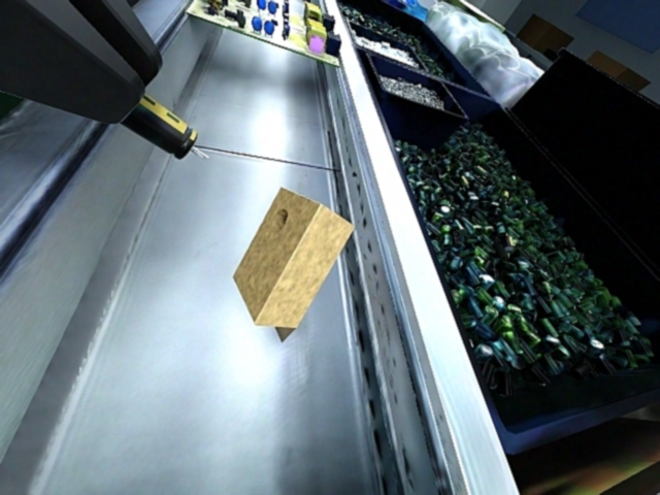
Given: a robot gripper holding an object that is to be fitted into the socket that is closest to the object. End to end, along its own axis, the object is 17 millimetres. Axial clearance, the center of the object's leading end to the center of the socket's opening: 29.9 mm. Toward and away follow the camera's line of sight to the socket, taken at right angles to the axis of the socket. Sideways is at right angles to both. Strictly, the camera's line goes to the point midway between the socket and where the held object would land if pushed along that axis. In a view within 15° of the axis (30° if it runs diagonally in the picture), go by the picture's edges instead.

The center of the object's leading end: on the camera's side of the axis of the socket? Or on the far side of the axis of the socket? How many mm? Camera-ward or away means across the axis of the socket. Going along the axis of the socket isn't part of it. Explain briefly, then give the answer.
Leading end at (206,158), socket at (279,221)
Gap along the axis ≈ 29.9 mm
Pushed straight in, it lands at (293,208)
Its miss has a component of 7.3 px towards the camera
Scale that way ≈ 1.33 px/mm
Offset = 7.3 / 1.33 = 5.5 mm
So: camera's side, 5.5 mm

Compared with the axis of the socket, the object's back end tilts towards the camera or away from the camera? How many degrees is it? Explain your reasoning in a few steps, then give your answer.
If it were straight, the object would be seen about 83° from end-on
It's seen about 79° from end-on
Its back end leans 83 - 79 = 4° towards the camera, so its leading end points away from the camera
So: towards, 4°

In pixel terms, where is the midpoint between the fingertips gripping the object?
(141,94)

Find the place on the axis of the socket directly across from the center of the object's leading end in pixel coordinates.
(192,178)

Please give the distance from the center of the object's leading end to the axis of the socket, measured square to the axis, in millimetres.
8.6 mm
